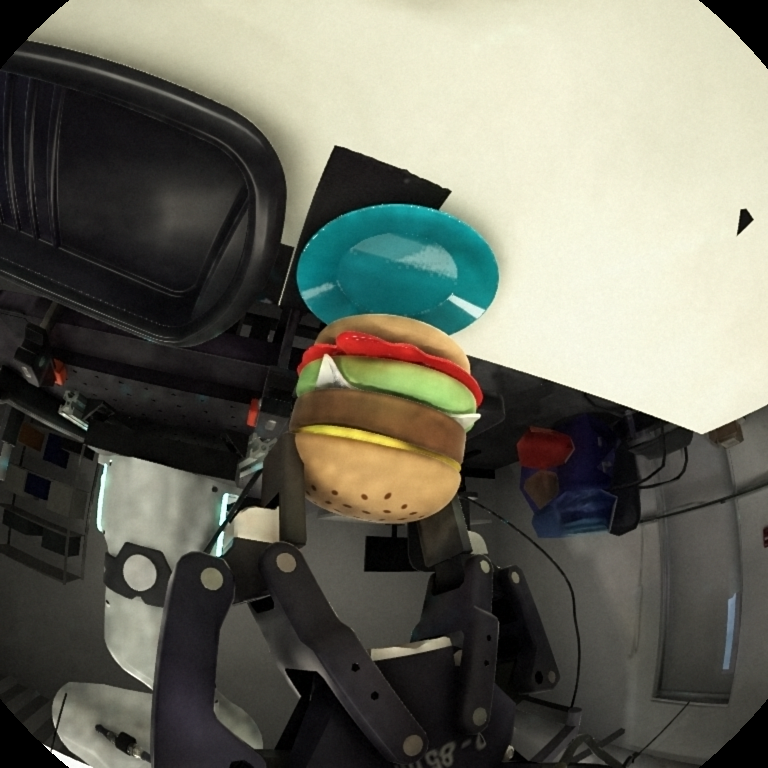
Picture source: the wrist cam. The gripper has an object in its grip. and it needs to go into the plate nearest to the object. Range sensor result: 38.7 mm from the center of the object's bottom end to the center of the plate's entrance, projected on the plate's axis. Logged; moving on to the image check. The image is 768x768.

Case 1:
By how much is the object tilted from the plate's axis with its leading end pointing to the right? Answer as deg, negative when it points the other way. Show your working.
Leading end at (394, 350)
50 mm back along its center line: (369, 469)
If it were straight, that would be at (389, 469)
The difference has a component of 20.4 px to the left
At about 2.71 px/mm, that's 20.4 / 2.71 = 7.5 mm
Its tail end leans asin(7.5 / 50) = 9° that way, so its leading end points to the right
Answer: 9
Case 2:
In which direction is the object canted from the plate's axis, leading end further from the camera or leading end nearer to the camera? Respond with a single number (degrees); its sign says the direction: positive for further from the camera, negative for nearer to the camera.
-5
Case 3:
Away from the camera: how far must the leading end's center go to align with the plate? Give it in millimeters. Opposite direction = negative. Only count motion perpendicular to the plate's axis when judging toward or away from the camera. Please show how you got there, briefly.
Leading end at (394, 350), plate at (398, 288)
Gap along the axis ≈ 38.7 mm
Pushed straight in, it lands at (396, 283)
Its miss has a component of 5.3 px nearer to the camera
Scale that way ≈ 1.37 px/mm
Offset = 5.3 / 1.37 = 3.9 mm
Answer: 3.9
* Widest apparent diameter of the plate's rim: 189 px
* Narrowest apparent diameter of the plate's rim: 130 px
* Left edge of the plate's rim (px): (304, 288)
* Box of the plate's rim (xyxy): [303, 211, 492, 341]
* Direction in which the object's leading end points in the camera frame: [0.19, -0.92, 0.35]
